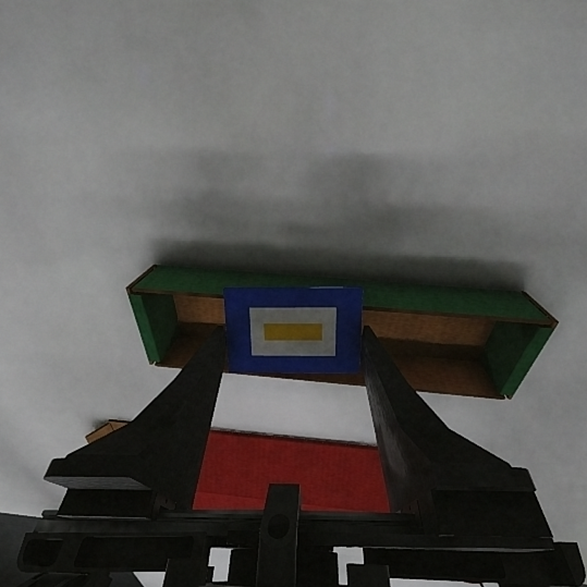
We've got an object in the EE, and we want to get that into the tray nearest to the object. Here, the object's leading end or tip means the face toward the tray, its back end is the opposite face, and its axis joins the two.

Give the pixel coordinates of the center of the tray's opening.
[327, 346]
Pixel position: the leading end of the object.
[293, 330]
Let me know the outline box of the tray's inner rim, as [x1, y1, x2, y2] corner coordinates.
[139, 291, 542, 396]
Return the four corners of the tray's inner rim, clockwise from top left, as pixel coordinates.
[139, 291], [542, 323], [498, 396], [160, 364]
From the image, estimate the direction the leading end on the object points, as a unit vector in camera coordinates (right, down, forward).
[0.04, -0.24, 0.97]
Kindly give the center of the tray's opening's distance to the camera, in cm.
18.1 cm
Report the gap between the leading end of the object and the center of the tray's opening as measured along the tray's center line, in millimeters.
11.2
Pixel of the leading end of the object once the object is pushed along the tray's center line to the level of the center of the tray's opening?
[295, 318]
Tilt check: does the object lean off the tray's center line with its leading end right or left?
Left
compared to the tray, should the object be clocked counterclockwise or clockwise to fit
clockwise
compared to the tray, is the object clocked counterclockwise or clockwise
counterclockwise
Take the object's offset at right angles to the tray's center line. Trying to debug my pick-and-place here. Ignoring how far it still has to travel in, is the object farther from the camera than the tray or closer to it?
Closer
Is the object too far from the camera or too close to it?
Too close to the camera, by 18.1 mm.
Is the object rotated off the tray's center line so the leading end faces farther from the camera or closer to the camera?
Farther
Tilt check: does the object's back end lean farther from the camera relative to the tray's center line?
No
